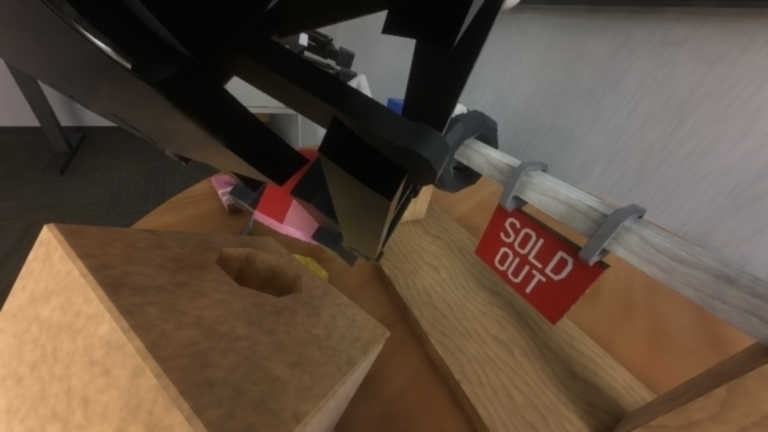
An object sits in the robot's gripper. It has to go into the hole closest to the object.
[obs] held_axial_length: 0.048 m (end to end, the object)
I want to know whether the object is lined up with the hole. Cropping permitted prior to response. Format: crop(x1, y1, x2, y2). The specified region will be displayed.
crop(150, 40, 480, 370)
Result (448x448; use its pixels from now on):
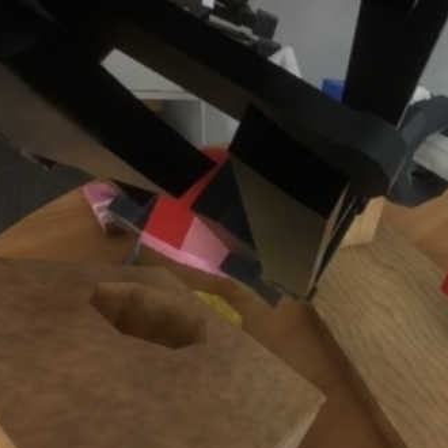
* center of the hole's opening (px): [153, 312]
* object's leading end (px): [195, 257]
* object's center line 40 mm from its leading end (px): [273, 84]
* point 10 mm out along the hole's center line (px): [177, 270]
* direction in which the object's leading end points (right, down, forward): [-0.41, 0.91, -0.02]
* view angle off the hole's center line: 65°
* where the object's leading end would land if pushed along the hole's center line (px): [163, 312]
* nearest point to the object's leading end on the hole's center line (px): [186, 255]

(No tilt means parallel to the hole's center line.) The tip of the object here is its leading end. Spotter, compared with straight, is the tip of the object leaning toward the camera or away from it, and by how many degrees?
Toward the camera, 6°

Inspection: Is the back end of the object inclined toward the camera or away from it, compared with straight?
The back end is inclined 6° away from the camera.

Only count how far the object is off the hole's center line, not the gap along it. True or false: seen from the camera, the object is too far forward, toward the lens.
False

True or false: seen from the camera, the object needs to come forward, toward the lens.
True

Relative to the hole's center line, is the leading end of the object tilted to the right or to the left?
right
